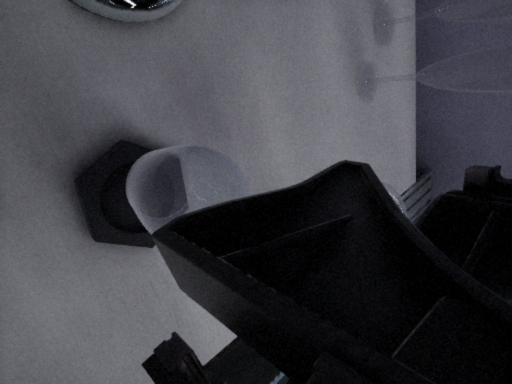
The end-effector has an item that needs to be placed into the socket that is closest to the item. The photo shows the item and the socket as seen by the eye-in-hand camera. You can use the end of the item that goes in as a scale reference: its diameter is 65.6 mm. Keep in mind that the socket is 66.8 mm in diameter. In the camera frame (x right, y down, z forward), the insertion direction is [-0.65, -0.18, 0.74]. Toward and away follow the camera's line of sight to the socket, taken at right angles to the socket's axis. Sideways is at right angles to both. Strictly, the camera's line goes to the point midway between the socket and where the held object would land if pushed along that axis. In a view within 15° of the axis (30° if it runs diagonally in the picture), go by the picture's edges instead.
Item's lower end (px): x=162, y=185
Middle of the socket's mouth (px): x=140, y=197
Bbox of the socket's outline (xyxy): [99, 160, 175, 233]
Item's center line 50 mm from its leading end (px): x=189, y=196
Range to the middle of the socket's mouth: 29.8 cm
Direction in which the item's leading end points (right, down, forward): [-0.64, -0.19, 0.74]
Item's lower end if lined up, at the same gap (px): x=147, y=201
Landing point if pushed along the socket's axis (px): x=154, y=182
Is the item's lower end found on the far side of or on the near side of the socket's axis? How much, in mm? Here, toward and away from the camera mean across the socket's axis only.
Far side, 5 mm
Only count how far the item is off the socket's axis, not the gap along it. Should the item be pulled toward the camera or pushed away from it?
pulled
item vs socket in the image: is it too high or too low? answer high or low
high
